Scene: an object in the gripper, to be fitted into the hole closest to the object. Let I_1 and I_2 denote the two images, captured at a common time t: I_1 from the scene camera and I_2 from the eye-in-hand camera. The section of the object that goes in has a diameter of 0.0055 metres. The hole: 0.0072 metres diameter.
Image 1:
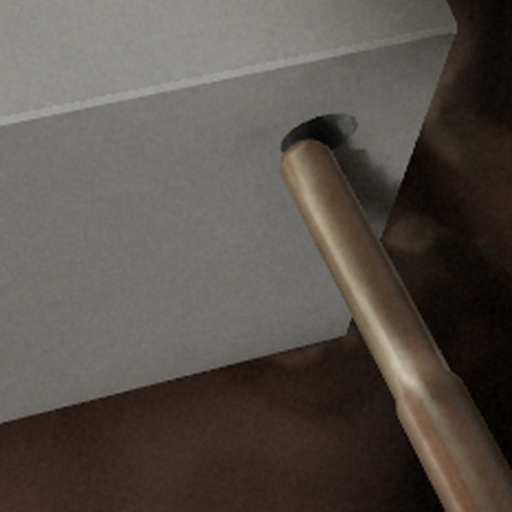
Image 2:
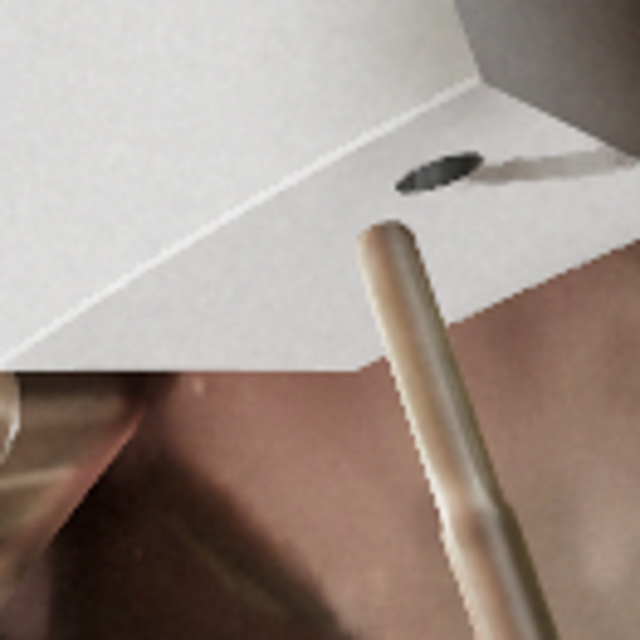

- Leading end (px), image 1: [301, 154]
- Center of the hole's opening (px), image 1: [319, 136]
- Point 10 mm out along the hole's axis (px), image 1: [356, 233]
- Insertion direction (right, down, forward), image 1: [-0.30, -0.78, 0.55]
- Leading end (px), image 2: [381, 233]
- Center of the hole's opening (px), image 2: [439, 173]
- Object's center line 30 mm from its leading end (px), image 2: [501, 588]
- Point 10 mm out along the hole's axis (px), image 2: [478, 284]
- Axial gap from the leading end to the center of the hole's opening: 4.3 mm
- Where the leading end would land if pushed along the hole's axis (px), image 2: [364, 185]
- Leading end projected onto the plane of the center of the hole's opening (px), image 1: [285, 112]
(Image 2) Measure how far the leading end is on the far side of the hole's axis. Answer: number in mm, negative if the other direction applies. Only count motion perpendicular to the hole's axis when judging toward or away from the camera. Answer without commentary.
-3.6
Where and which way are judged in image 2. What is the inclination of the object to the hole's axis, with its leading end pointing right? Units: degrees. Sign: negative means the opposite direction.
1
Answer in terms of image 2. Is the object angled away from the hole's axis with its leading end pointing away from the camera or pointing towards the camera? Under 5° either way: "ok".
Away
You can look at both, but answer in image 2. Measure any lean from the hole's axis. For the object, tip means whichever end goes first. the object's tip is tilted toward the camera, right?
no
